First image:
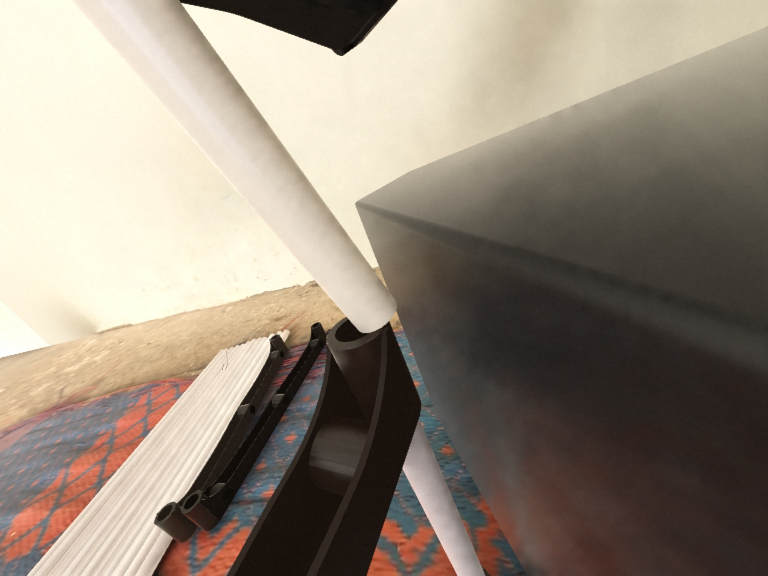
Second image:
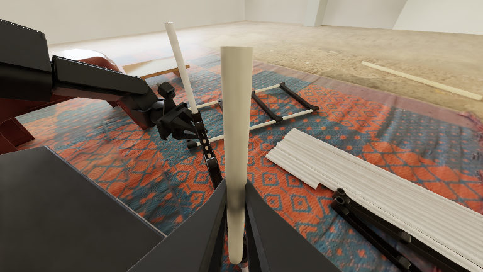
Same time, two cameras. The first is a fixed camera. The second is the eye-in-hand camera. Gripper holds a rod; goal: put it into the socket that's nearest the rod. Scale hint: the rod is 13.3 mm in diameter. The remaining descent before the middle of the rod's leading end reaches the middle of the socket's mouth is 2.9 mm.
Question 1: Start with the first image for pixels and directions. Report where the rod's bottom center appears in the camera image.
[376, 314]

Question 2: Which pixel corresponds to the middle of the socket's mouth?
[356, 327]

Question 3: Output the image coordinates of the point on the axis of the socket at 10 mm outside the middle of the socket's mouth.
[343, 299]

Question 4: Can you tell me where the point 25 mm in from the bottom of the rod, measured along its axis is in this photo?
[321, 244]

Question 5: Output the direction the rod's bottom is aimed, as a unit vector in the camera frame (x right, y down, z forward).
[0.52, 0.72, 0.46]

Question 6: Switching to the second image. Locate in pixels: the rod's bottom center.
[235, 256]

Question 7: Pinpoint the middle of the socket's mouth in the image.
[241, 250]

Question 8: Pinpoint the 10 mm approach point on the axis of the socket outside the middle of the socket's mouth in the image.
[241, 248]

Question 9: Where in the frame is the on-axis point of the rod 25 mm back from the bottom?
[235, 243]

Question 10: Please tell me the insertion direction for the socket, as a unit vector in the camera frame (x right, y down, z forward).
[0.05, 0.74, 0.67]

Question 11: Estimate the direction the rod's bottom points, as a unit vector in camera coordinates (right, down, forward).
[-0.02, 0.87, 0.49]

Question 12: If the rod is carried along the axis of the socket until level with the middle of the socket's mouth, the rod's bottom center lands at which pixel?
[235, 256]

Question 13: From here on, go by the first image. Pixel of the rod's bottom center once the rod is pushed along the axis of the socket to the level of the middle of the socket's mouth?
[380, 322]

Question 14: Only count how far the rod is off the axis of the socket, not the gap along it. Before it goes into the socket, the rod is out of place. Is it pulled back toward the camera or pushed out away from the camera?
Pulled back

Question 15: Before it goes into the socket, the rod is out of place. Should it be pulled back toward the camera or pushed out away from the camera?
Pushed out

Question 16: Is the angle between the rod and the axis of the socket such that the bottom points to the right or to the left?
Right

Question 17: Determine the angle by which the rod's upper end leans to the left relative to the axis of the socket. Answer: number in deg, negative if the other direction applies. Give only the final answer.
+13

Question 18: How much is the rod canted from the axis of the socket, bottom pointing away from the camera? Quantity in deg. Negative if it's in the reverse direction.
+2

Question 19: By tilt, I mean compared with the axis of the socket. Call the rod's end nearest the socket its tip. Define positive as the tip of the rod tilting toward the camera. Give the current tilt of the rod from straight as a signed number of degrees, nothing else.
-2

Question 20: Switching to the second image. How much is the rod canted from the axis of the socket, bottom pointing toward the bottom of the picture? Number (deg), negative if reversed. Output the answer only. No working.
+13

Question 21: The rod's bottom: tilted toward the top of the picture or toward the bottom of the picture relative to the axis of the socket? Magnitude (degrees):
13 degrees down
